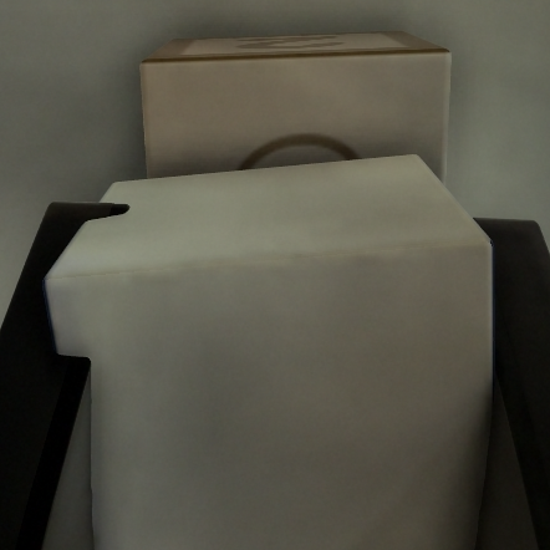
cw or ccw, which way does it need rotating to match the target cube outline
cw
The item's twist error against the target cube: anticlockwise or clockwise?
The twist error is anticlockwise.
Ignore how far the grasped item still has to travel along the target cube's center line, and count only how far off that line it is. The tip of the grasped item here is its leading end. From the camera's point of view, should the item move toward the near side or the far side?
Toward the near side.
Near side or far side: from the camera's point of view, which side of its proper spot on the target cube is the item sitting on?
Far side
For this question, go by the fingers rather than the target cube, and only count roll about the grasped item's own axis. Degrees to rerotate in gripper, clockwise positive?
+7°
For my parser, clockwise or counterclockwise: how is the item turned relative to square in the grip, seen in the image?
counterclockwise
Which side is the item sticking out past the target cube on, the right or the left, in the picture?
left
